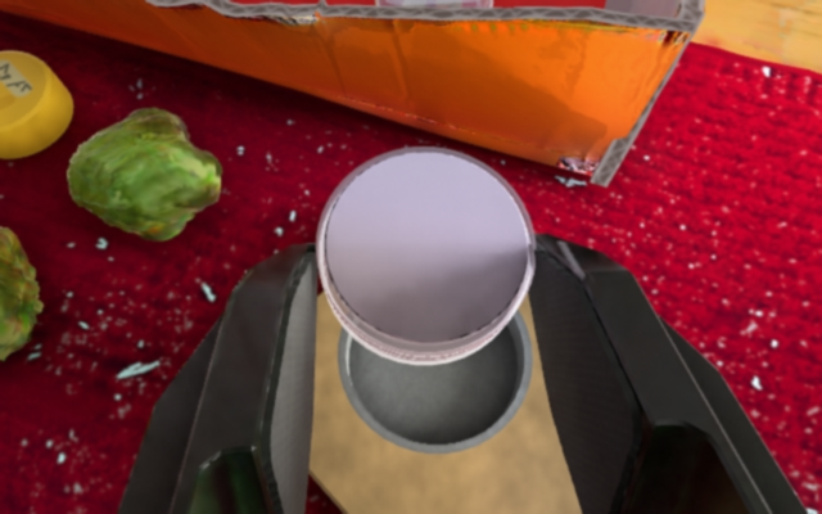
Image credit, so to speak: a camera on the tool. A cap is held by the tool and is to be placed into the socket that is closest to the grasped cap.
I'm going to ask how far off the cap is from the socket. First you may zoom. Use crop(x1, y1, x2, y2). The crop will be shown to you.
crop(140, 80, 570, 510)
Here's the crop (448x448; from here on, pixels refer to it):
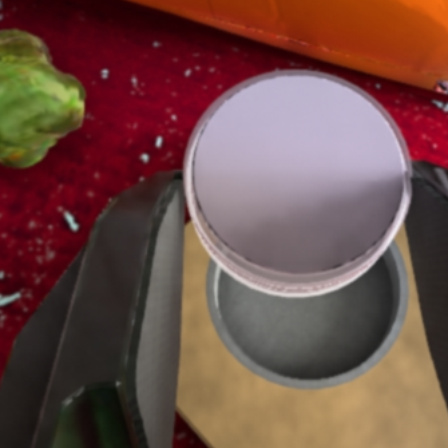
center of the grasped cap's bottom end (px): [294, 194]
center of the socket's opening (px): [307, 282]
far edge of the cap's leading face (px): [311, 104]
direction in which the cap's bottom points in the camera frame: [-0.04, 0.34, 0.94]

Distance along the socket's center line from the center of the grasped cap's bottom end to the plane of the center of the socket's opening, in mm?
Hard to tell when looking along the axis: probably 19 to 34 mm. A side view would help.
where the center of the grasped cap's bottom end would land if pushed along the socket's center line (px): [288, 241]
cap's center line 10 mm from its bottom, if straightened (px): [296, 172]
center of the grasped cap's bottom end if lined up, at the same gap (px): [318, 244]

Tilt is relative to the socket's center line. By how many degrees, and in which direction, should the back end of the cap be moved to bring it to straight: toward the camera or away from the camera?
3°, away from the camera

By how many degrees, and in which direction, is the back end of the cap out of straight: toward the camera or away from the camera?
3°, toward the camera

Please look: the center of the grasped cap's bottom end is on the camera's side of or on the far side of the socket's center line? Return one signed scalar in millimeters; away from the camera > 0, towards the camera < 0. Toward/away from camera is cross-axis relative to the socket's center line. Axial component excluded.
8.5

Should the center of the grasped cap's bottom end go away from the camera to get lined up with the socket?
no
